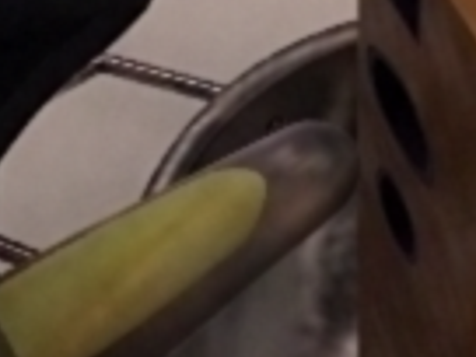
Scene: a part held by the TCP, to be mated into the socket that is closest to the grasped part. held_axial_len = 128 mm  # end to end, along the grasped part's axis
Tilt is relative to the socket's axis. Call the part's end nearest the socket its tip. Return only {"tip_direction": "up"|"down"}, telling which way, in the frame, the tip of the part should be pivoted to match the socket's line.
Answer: {"tip_direction": "down"}
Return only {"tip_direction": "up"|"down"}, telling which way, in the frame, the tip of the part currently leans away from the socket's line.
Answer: {"tip_direction": "up"}
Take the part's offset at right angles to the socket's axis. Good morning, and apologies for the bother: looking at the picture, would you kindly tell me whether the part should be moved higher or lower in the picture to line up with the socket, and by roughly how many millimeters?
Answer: Higher, by 1 mm
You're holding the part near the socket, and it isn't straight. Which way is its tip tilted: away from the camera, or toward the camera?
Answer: toward
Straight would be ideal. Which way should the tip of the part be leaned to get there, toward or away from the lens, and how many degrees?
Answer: Away from the lens, 17°
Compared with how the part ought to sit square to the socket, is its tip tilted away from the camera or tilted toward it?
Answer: Toward it
